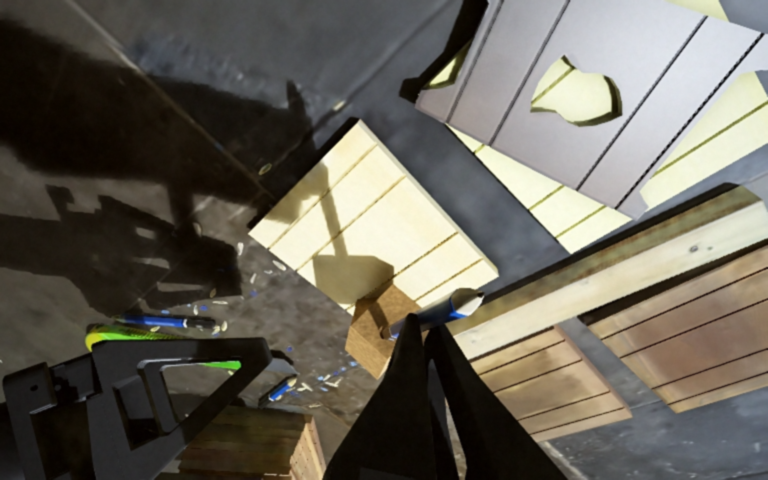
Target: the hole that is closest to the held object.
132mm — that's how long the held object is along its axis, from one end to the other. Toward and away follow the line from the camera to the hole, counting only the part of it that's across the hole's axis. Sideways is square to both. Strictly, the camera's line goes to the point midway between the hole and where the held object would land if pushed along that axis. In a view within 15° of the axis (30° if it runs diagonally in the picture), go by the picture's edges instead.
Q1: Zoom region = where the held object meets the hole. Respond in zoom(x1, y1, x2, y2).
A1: zoom(330, 280, 430, 380)
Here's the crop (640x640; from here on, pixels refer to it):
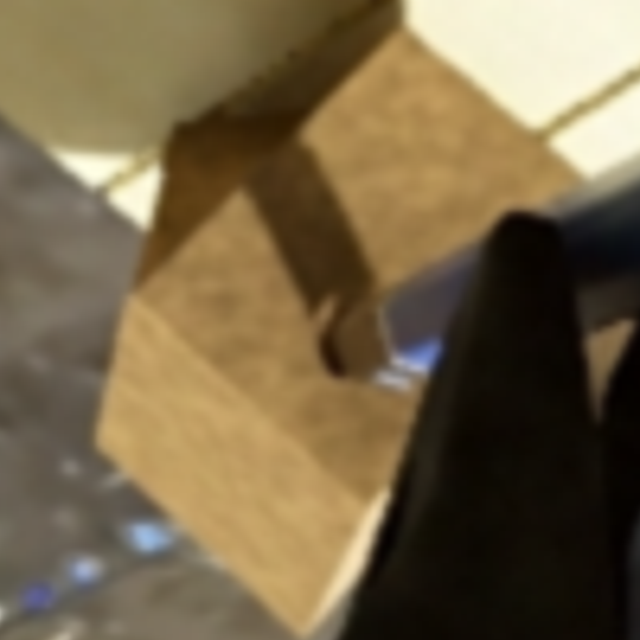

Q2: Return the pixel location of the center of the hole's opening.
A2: (358, 335)

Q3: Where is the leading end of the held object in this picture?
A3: (374, 345)

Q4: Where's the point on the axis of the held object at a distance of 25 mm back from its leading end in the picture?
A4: (429, 322)

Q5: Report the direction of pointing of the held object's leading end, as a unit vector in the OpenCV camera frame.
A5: [-0.17, 0.31, 0.94]

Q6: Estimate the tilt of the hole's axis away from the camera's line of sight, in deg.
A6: 24

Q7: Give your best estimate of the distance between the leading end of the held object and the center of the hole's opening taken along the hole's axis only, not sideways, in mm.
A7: 1

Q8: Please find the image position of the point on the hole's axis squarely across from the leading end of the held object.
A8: (360, 331)

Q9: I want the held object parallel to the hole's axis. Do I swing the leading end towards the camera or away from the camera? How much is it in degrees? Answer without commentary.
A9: 16° towards

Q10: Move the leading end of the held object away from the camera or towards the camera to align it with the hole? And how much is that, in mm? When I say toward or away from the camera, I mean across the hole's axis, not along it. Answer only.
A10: 1 mm away

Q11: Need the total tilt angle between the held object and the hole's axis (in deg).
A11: 18
